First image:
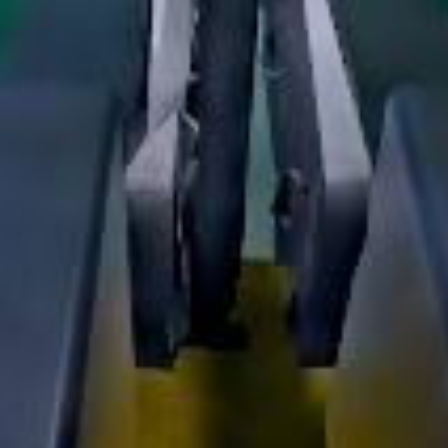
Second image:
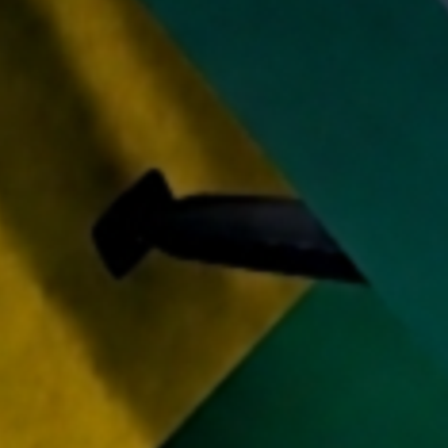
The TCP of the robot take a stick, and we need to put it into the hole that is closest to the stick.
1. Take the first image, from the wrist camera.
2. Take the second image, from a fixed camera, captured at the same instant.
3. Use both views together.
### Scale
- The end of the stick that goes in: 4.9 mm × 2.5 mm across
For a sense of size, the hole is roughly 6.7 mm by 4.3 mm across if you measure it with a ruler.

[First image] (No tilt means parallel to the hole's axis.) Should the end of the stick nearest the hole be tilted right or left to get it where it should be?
left

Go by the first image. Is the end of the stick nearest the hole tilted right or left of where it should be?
right

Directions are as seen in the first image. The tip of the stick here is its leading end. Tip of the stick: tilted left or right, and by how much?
Right by 5°
